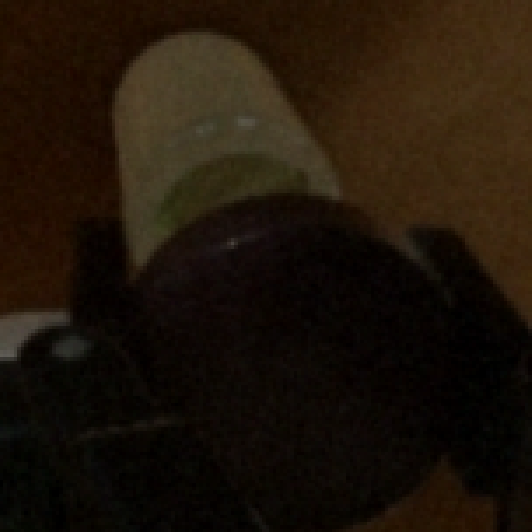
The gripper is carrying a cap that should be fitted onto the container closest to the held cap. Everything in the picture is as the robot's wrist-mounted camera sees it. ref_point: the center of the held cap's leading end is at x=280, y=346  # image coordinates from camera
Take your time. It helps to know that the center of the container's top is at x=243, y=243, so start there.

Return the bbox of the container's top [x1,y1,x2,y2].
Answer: [136, 141, 348, 340]
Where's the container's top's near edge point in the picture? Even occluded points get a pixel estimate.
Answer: x=209, y=147
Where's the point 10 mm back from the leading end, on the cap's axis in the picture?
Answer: x=293, y=383
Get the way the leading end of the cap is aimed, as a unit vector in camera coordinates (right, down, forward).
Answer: [-0.03, -0.26, 0.96]
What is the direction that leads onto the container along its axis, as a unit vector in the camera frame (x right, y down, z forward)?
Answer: [-0.03, -0.27, 0.96]
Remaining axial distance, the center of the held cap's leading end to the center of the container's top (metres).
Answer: 0.0513 m
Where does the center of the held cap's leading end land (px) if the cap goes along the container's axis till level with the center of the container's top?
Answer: x=232, y=209
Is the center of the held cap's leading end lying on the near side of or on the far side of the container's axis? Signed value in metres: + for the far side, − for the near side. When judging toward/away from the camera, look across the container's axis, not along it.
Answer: -0.0069
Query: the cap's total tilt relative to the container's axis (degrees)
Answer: 0°
